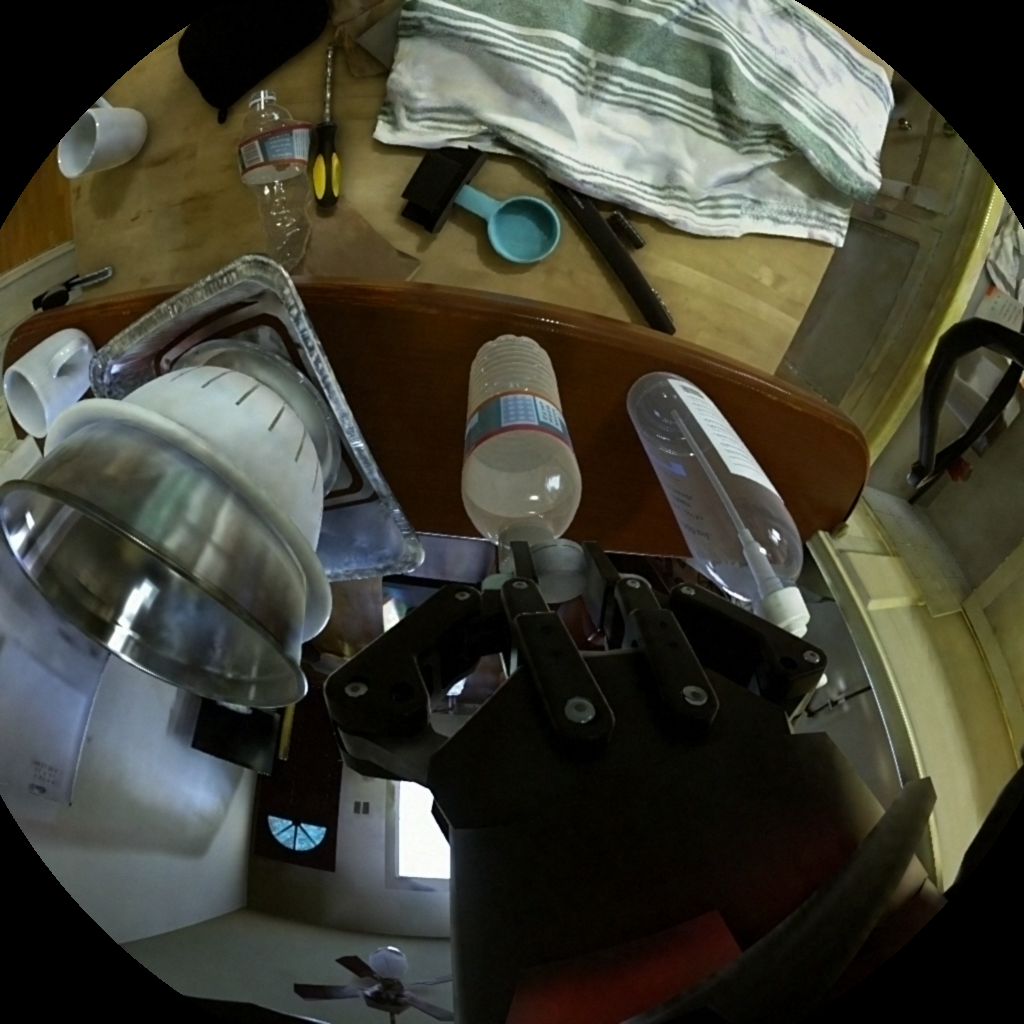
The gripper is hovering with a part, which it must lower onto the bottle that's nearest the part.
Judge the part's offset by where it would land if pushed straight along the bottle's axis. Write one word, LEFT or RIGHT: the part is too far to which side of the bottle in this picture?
RIGHT
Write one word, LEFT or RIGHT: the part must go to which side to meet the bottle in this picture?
LEFT
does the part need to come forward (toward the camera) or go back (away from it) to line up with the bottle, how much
back, 7.5 mm
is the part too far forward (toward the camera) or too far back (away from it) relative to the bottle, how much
too far forward, 7.5 mm
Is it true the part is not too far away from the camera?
Yes
